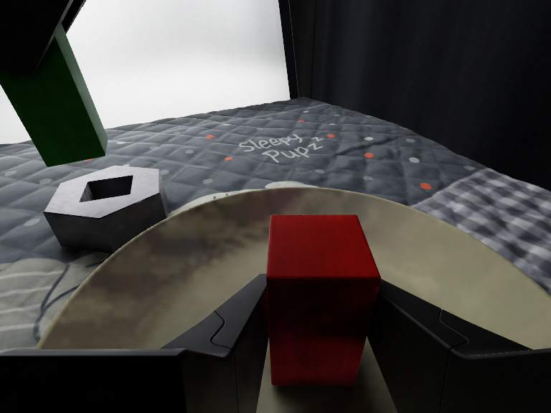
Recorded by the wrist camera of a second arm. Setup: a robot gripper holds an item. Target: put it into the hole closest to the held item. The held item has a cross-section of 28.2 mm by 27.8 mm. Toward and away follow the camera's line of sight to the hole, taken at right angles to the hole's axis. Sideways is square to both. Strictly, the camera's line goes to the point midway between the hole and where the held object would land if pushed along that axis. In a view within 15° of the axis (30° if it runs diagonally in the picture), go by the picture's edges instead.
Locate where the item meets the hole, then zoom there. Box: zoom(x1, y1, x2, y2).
zoom(0, 0, 300, 300)
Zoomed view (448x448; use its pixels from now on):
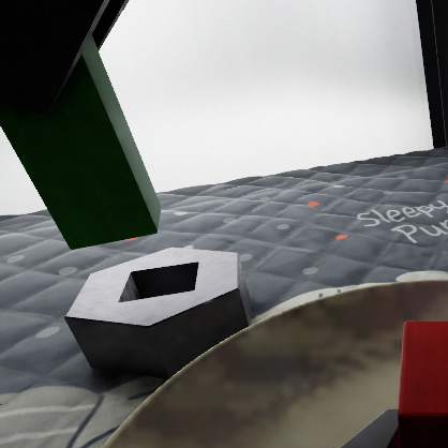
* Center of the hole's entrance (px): [161, 280]
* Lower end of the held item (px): [120, 227]
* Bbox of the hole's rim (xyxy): [117, 261, 199, 303]
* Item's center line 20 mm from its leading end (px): [95, 176]
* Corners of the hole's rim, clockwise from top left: [131, 271], [199, 261], [194, 290], [117, 303]
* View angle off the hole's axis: 65°
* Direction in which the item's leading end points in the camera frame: [0.05, 0.82, 0.58]
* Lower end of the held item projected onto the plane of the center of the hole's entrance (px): [148, 298]
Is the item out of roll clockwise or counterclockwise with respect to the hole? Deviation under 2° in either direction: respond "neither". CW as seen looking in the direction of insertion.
Counterclockwise
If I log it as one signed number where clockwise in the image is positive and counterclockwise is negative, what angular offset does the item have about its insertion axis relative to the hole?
-3°
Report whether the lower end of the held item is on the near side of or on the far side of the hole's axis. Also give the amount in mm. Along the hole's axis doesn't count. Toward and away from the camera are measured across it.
13.6 mm to the near side
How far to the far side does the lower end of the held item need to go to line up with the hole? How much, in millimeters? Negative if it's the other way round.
+13.6
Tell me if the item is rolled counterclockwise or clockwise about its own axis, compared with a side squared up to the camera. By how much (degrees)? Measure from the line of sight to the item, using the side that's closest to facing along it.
14° clockwise
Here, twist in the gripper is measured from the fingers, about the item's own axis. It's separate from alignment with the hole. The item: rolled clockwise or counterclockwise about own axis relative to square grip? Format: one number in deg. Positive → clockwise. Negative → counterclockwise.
+1
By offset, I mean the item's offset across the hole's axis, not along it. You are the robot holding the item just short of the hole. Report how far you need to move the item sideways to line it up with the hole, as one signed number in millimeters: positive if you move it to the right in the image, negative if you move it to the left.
+7.0 mm
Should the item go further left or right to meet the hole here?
right
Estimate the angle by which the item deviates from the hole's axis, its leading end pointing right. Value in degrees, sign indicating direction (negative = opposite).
+3
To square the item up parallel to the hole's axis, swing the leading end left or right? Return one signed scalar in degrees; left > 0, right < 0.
+3
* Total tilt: 3°
